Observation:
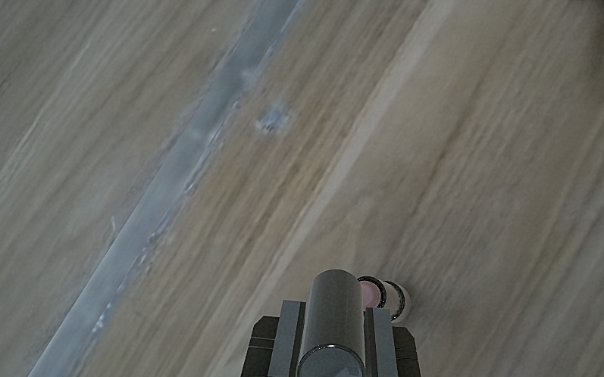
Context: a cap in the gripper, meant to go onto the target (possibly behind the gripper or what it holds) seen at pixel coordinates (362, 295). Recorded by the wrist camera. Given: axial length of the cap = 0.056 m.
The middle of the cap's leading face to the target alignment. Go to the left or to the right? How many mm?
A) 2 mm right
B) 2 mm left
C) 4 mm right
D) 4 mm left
C
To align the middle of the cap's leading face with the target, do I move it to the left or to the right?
right
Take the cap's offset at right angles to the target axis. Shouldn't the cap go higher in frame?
Yes
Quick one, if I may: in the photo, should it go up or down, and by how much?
Up, 1 mm
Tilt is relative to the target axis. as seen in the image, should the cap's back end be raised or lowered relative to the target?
it should be raised.
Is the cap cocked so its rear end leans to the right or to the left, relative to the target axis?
right
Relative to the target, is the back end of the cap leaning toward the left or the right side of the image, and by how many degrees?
Toward the right side, 12 degrees
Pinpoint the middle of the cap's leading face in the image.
(335, 294)
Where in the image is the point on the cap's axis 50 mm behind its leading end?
(331, 365)
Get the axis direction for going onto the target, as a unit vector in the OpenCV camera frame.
[0.20, 0.20, 0.96]
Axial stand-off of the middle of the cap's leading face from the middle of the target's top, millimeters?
Can't tell exactly when looking along the axis: about 24 to 51 mm. A look from the side would settle it.
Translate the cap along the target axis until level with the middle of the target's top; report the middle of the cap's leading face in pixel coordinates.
(353, 298)
